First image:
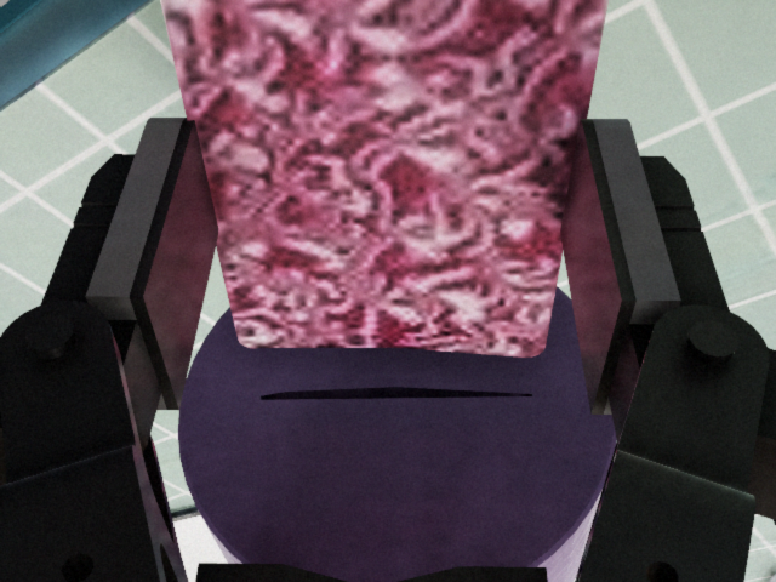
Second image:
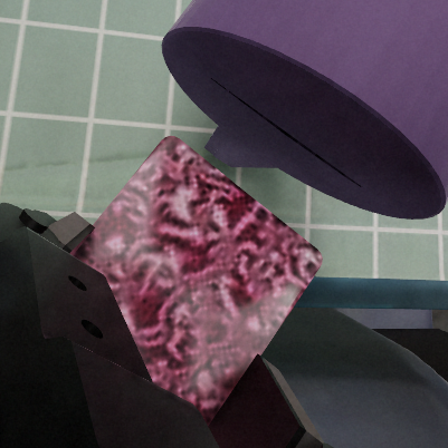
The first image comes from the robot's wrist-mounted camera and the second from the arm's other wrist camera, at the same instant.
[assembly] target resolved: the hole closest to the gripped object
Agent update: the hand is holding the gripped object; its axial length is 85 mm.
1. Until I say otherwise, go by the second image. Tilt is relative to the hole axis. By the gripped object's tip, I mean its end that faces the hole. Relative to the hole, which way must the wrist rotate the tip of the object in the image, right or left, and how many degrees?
Left, 4 degrees

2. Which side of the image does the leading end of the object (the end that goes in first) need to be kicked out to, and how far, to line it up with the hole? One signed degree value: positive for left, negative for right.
4°

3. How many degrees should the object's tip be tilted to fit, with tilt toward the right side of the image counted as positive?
-4°

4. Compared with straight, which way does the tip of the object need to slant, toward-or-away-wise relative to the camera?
Away from the camera

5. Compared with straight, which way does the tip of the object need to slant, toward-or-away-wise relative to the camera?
Away from the camera

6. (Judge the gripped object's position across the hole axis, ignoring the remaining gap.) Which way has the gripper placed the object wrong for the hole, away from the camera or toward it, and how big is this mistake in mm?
Toward the camera, 5 mm.

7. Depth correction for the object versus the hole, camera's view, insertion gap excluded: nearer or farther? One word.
farther
